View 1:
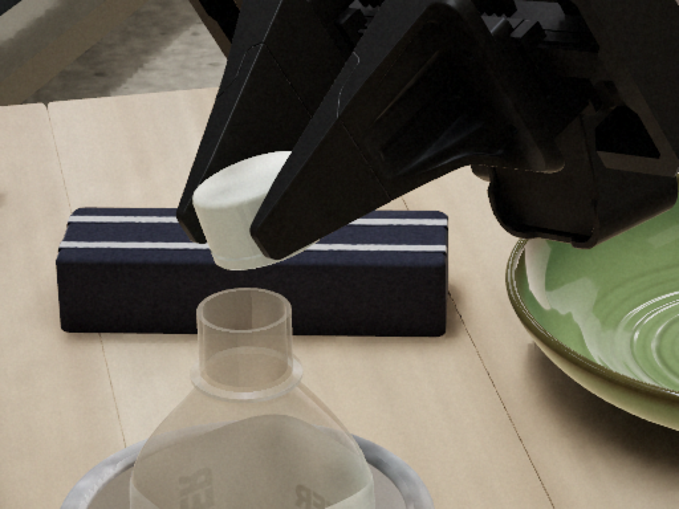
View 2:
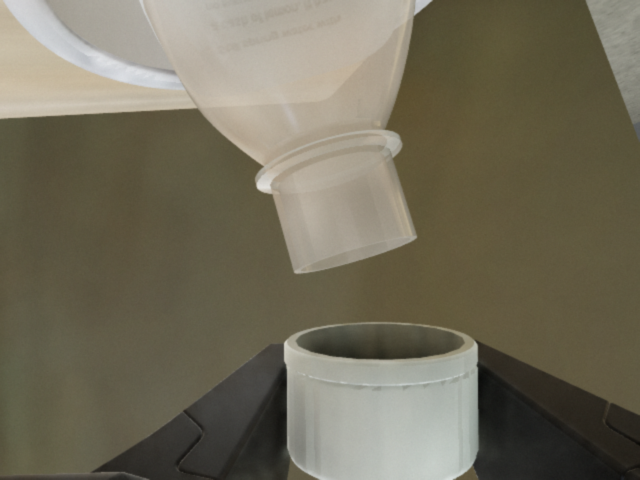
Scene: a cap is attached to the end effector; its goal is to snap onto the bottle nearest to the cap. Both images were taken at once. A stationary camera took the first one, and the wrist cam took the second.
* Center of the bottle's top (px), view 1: [243, 309]
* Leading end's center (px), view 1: [273, 241]
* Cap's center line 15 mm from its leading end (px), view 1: [254, 190]
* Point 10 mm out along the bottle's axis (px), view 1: [242, 275]
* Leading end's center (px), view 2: [378, 339]
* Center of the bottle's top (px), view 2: [355, 255]
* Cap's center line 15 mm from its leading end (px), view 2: [380, 425]
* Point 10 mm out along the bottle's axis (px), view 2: [370, 305]
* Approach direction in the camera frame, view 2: [-0.27, -0.95, 0.15]
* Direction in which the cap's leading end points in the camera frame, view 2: [-0.02, -1.00, -0.03]
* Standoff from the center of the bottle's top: 16.0 mm
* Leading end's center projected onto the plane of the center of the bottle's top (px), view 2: [352, 249]
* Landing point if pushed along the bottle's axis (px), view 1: [275, 295]

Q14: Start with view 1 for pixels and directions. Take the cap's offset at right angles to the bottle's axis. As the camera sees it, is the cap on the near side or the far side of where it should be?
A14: the far side

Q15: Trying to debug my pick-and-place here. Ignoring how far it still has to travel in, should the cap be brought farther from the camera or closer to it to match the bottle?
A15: Closer

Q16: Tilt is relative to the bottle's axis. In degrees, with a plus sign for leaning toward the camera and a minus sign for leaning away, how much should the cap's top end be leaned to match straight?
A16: +6°

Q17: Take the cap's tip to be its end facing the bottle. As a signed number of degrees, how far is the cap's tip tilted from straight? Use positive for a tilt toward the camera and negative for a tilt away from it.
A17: +6°

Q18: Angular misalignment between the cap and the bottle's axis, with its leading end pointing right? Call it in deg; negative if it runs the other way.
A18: 17

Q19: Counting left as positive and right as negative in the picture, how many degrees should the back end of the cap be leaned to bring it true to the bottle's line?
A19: -17°

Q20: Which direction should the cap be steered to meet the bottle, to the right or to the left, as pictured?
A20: It should be steered to the left.

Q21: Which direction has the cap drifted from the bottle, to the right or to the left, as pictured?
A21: It has drifted to the right.
